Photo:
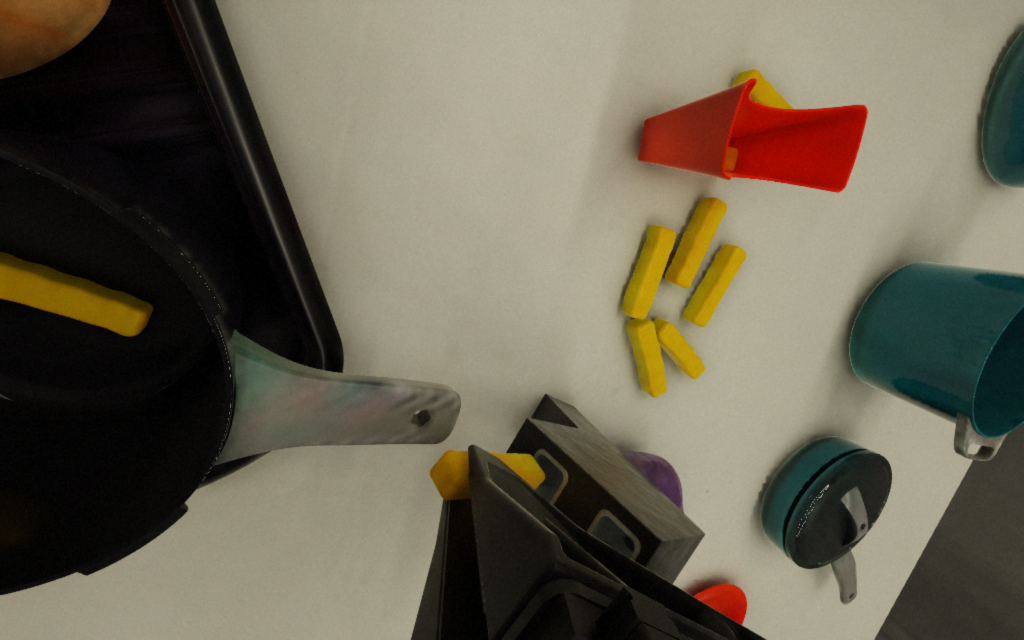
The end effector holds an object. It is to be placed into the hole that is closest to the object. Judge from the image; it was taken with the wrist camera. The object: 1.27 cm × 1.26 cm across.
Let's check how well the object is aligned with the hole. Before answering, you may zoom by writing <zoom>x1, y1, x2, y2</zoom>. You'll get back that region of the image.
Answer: <zoom>490, 430, 590, 530</zoom>
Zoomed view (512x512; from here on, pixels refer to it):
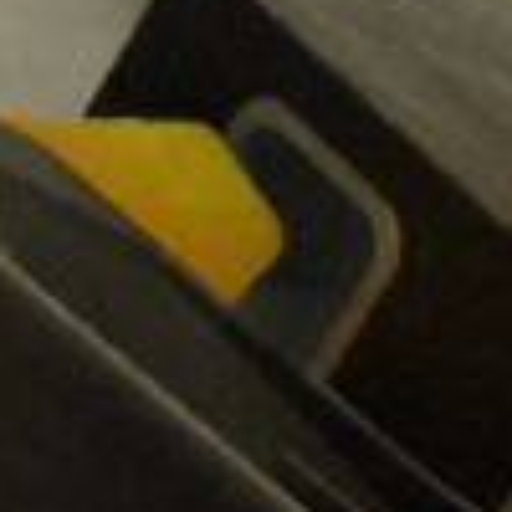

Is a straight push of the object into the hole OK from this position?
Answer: No. Swing the object's back end 2° up in the image and 4° farther from the camera, pivoting on its leading end. Roll it 11° counterclockwise, as seen from its back end. Shift the object 1.6 mm down in the image and 4.0 mm closer to the camera. Then guide it straight in.
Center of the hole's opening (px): [273, 253]
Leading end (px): [218, 228]
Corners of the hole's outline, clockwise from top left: [260, 110], [390, 236], [287, 403], [163, 269]
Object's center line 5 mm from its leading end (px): [183, 228]
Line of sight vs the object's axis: 33°
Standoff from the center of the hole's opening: 2.1 mm
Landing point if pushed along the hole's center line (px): [233, 229]
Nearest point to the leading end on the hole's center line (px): [258, 252]
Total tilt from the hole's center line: 5°
